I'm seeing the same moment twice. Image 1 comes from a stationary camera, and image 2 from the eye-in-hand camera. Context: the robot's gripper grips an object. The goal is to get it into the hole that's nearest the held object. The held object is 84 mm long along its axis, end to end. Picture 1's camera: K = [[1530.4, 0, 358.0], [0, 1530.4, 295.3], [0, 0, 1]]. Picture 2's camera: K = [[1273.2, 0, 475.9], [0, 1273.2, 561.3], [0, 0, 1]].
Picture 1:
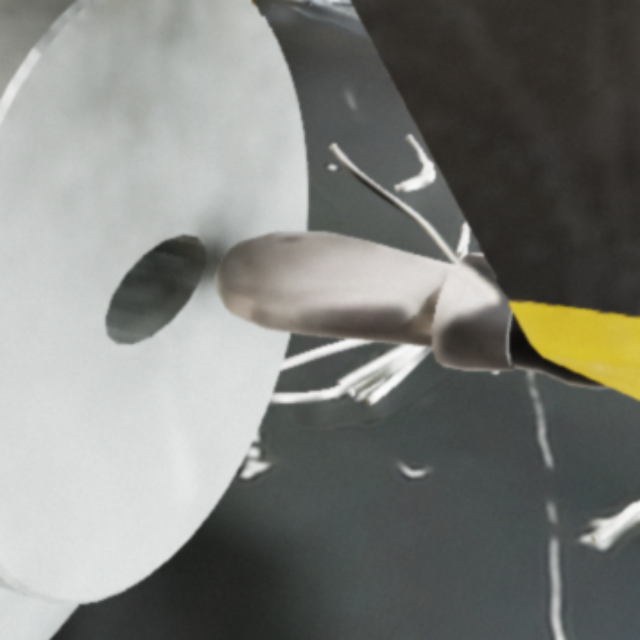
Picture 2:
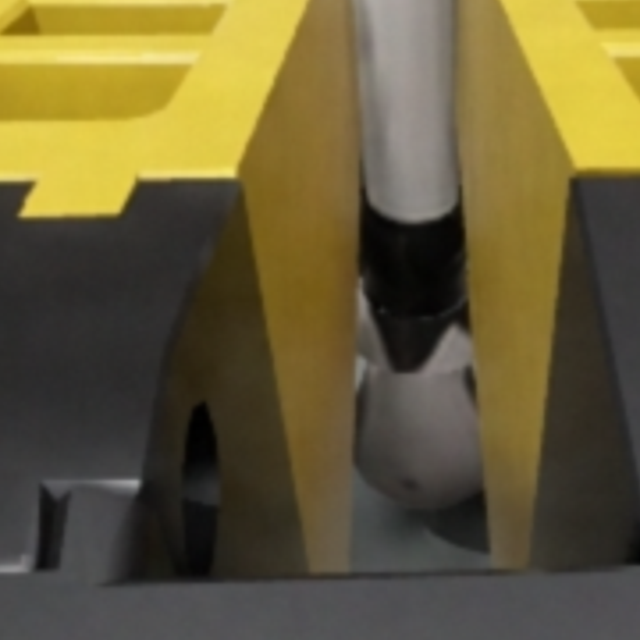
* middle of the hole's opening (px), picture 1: x=158, y=288
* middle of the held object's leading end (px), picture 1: x=225, y=266
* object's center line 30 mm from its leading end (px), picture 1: x=484, y=314
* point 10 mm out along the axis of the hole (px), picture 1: x=241, y=307
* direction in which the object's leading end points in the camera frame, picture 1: [-0.90, -0.17, 0.41]
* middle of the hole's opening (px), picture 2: x=501, y=522
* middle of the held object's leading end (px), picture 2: x=424, y=497
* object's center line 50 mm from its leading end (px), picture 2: x=416, y=149
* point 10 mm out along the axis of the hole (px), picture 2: x=504, y=469
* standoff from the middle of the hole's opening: 0.002 m
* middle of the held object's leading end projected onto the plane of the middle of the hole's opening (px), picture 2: x=424, y=510
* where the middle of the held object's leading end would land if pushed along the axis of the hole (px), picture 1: x=206, y=262
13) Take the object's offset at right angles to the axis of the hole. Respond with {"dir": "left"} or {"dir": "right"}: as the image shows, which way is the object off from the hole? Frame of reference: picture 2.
{"dir": "left"}
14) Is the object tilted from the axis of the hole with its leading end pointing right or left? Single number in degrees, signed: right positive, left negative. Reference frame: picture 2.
0
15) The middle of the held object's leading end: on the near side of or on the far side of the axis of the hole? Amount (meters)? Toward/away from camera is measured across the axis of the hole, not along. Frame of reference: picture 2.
far side, 0.002 m
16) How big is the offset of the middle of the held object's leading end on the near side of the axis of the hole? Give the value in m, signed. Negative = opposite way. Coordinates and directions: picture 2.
-0.002
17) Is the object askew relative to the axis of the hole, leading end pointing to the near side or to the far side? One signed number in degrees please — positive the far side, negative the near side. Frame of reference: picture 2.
1
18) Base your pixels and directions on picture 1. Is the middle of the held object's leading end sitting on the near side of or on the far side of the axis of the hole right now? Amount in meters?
far side, 0.009 m
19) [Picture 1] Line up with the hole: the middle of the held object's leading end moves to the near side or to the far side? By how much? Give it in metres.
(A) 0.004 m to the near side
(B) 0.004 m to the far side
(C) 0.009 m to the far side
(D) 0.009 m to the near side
D
